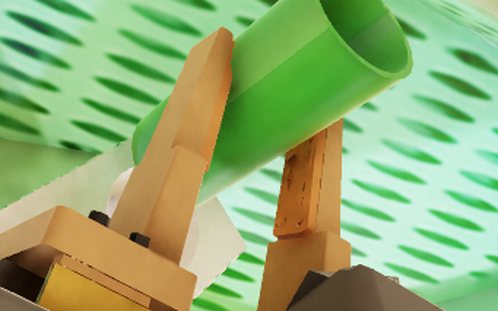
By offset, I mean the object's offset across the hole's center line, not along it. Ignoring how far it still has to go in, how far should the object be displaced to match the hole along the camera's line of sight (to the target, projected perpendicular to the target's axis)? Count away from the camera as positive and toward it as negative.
-6.1 mm

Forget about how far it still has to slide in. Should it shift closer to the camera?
Yes

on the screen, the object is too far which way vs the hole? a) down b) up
b

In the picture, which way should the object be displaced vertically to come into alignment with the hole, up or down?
Down
